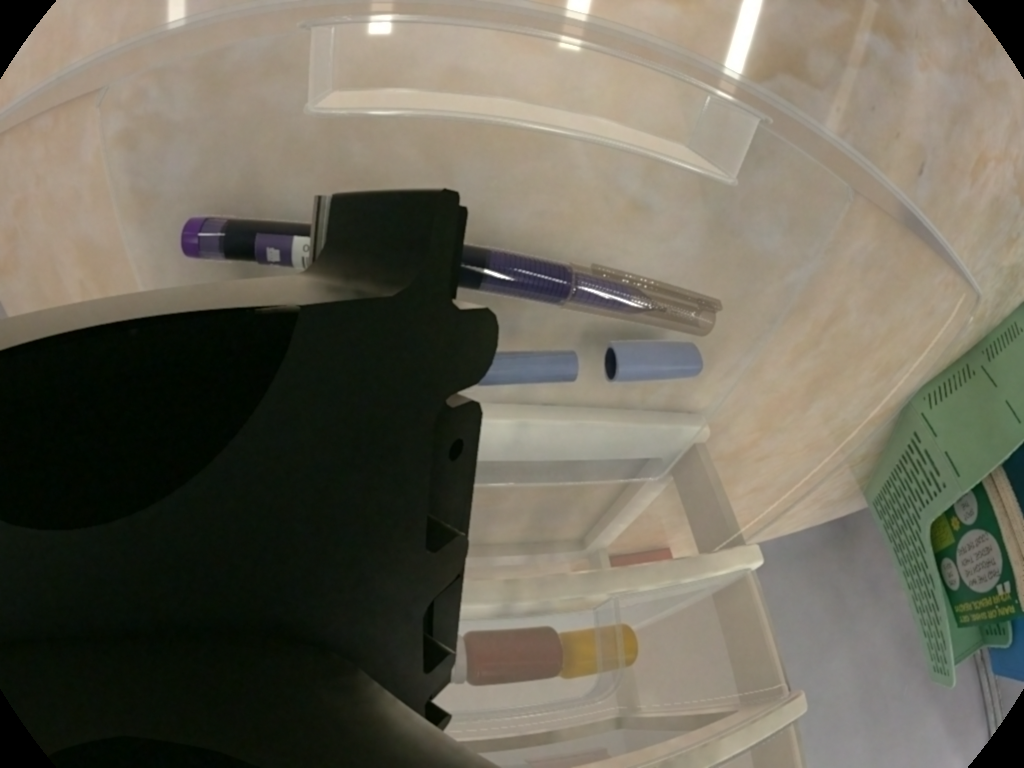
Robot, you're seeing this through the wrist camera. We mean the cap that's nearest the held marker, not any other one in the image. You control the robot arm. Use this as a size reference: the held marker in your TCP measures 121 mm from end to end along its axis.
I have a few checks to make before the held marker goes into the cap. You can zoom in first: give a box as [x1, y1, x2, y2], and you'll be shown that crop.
[480, 270, 680, 470]
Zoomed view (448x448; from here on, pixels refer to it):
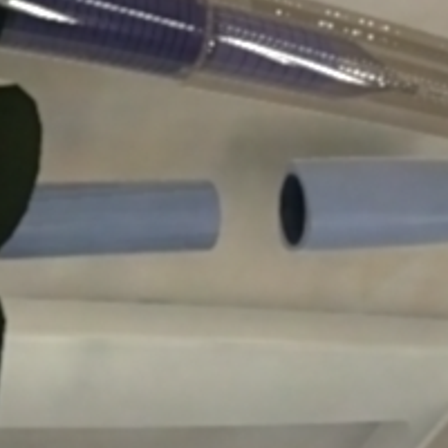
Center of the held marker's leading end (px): [206, 214]
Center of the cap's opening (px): [292, 209]
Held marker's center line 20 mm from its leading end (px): [51, 219]
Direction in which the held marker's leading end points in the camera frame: [0.97, -0.04, 0.25]
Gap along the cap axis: 13 mm
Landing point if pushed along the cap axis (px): [305, 211]
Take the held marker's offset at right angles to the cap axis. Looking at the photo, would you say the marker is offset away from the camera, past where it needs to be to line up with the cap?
No
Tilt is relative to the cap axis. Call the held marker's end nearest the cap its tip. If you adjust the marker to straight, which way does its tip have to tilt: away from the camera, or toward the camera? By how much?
Toward the camera, 7 degrees
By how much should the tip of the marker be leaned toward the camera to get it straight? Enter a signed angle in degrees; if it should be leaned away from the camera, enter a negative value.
7°
